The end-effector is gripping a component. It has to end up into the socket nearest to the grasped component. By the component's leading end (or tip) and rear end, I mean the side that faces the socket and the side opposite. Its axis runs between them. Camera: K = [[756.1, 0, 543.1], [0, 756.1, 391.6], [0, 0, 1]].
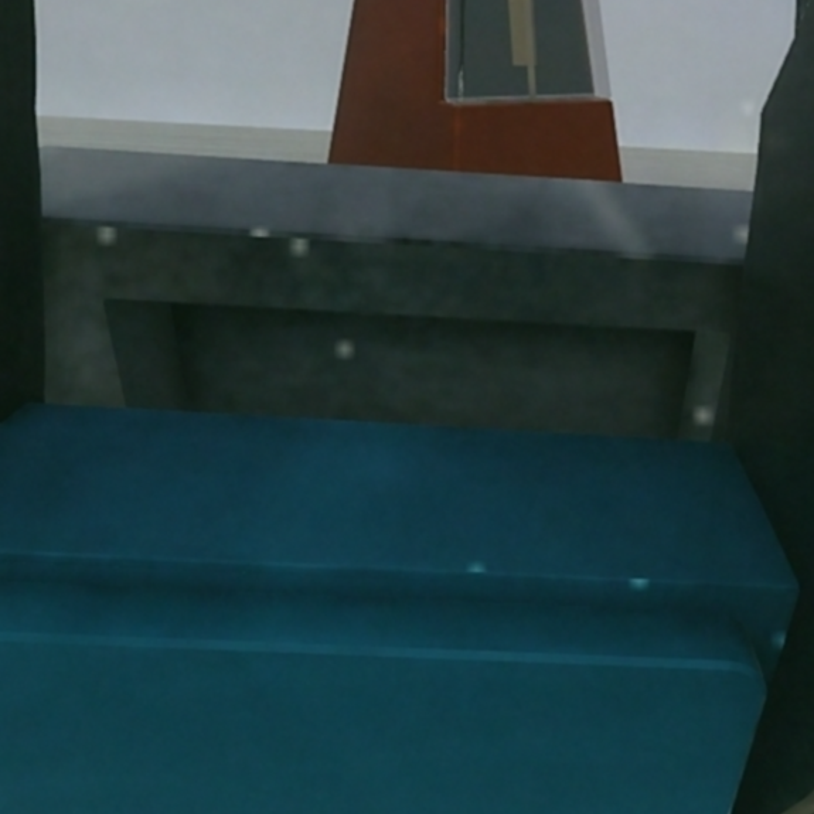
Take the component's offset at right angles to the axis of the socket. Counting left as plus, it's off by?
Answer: 1.4 mm
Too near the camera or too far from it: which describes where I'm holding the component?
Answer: Too far from it.
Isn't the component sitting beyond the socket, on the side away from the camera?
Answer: Yes
